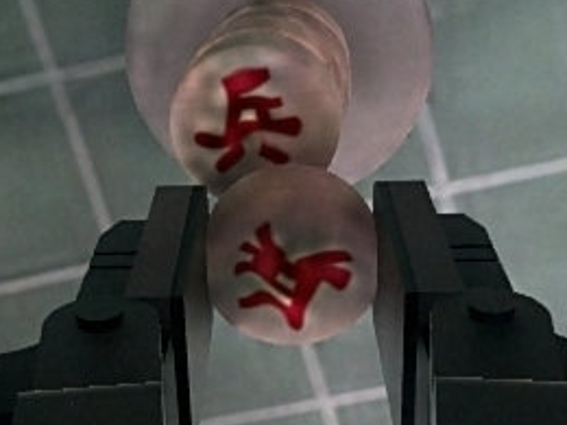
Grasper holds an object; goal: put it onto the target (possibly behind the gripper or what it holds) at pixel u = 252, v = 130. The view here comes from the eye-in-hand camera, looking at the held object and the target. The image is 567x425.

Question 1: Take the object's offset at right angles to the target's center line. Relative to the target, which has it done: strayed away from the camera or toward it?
away
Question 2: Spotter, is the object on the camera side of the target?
No
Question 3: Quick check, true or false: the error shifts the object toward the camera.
False
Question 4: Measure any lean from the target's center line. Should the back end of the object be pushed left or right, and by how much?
Left, 7°
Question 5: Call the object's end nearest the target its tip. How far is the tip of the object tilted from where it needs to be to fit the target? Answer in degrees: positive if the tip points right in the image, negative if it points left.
-7°
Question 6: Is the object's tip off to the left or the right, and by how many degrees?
The left, 7°
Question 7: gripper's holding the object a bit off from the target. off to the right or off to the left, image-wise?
to the right
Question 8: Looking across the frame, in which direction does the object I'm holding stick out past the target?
To the right.
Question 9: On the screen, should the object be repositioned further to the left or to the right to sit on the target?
It should be repositioned further to the left.
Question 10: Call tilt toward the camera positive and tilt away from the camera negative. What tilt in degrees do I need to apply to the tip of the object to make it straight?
-5°
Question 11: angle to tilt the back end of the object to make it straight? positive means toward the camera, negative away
+5°
